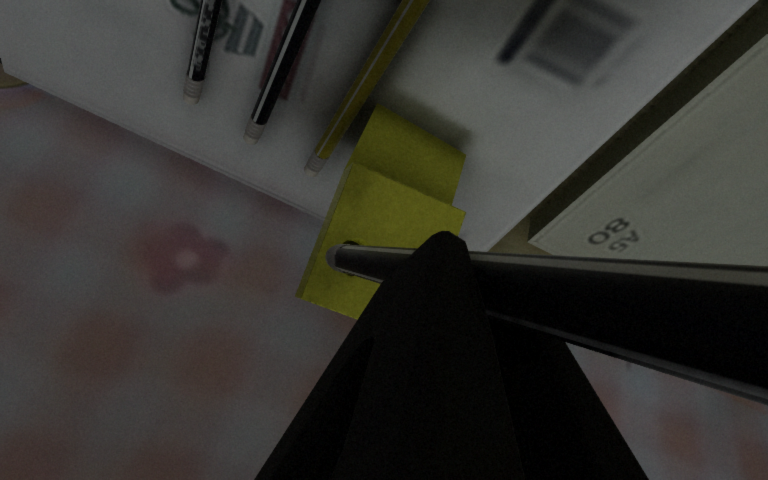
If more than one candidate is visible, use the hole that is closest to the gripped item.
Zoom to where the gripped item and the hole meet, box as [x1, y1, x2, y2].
[260, 190, 420, 350]
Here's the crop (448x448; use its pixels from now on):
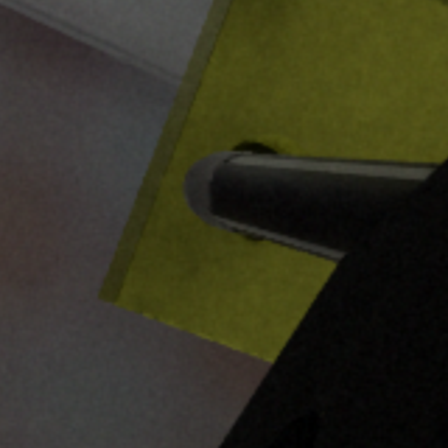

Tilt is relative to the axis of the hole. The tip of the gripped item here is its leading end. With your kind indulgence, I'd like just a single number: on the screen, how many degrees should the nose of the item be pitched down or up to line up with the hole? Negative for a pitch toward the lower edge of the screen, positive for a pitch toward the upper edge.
-3°

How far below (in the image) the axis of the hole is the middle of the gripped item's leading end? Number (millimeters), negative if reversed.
0.2

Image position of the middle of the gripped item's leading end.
[214, 187]

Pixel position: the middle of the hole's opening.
[269, 189]

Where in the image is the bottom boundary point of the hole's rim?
[269, 244]

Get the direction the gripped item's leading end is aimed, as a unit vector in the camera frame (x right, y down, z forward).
[-0.28, 0.00, 0.96]

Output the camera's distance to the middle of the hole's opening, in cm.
15.7 cm

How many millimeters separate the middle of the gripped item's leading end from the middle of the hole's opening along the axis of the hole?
Unclear from nearly end-on: roughly 1 to 17 mm. A side view would help.

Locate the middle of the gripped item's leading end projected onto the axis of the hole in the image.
[297, 186]

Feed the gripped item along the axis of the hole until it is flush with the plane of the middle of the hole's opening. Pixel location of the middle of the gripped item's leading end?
[193, 190]

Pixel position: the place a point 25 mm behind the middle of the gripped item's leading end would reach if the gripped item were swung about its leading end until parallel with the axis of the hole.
[271, 179]
